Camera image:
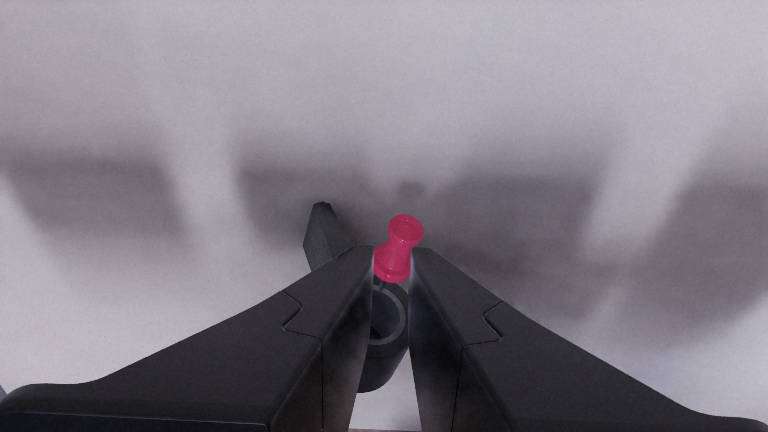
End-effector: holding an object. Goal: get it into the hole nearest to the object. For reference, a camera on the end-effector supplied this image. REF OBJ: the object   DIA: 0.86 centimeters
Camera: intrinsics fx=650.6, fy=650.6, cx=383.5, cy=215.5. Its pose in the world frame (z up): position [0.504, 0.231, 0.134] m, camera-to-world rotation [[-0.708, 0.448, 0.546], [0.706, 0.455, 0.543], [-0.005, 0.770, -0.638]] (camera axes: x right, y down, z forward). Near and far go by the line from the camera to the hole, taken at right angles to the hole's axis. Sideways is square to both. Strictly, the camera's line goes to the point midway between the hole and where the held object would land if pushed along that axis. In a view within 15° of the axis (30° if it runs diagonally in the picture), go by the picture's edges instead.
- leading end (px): (378, 293)
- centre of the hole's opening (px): (372, 313)
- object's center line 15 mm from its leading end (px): (395, 252)
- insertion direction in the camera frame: [-0.25, 0.62, 0.75]
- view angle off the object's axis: 35.5 degrees
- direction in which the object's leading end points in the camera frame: [-0.24, 0.63, 0.74]
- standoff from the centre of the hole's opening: 1.1 mm
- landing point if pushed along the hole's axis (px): (377, 296)
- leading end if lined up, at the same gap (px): (373, 310)
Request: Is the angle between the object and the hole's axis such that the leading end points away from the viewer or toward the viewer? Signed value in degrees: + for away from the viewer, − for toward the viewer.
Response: -0.3
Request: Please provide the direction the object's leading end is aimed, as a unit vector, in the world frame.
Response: [0.85, 0.52, 0.01]
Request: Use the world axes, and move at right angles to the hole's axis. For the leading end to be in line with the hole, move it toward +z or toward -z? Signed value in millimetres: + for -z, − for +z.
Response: -4.4
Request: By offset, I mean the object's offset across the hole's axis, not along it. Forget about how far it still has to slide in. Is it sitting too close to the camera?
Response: No
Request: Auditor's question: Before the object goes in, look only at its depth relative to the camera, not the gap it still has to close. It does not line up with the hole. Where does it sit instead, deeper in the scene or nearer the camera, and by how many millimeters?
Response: Deeper in the scene, 4.5 mm
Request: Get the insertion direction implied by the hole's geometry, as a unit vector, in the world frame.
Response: [0.86, 0.51, 0.00]
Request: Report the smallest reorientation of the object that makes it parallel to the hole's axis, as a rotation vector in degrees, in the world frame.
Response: [0, 0, -1]
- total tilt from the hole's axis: 0.8 degrees
